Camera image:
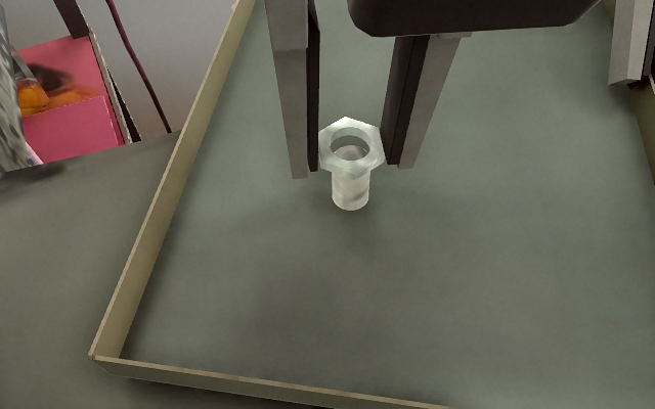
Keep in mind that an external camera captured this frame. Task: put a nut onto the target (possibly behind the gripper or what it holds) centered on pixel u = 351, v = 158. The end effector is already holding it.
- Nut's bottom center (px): x=349, y=151
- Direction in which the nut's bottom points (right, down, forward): [-0.02, 0.51, 0.86]
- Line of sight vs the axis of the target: 40°
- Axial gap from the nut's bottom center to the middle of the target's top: 1.9 mm
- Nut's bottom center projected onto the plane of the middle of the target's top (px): x=349, y=156
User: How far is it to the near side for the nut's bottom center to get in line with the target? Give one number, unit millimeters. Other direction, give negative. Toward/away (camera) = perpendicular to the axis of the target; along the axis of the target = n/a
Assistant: 0.9
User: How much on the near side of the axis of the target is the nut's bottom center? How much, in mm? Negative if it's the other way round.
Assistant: -0.9
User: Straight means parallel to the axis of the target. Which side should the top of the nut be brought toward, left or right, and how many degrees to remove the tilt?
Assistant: Left, 3°
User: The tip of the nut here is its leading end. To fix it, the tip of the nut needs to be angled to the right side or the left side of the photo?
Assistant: It needs to be angled to the right side.
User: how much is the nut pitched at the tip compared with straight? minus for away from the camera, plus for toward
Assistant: -4°
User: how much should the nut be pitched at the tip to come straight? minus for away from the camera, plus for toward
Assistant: +4°
